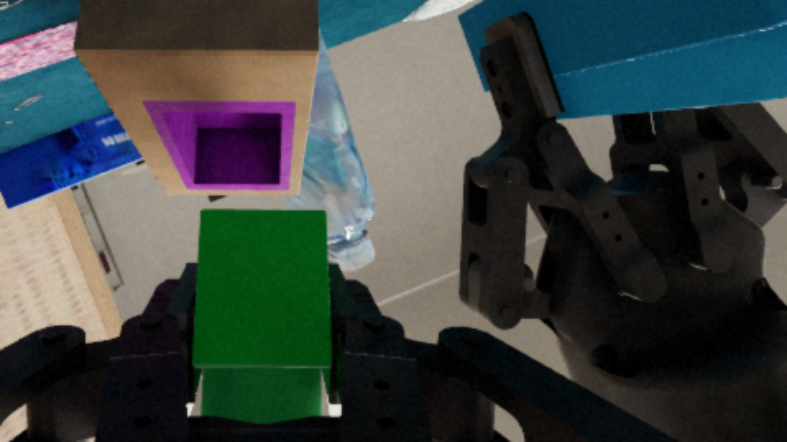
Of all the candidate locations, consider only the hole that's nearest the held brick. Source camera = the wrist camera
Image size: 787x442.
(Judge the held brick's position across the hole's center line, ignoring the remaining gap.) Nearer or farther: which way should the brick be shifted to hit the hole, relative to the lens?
Farther
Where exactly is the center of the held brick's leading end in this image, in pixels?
(262, 237)
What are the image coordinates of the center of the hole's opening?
(230, 154)
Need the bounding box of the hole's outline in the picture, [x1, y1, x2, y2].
[160, 112, 282, 184]
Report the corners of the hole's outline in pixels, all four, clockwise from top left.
(160, 112), (282, 112), (280, 184), (193, 184)
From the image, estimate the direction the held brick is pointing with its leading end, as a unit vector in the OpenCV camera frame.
[0.00, -0.93, 0.36]
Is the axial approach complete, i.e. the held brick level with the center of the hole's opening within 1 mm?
no
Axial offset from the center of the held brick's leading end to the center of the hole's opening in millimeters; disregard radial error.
34.1 mm
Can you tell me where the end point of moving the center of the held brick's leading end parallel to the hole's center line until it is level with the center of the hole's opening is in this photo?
(264, 133)
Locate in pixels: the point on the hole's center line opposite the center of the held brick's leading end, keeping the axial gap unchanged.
(226, 250)
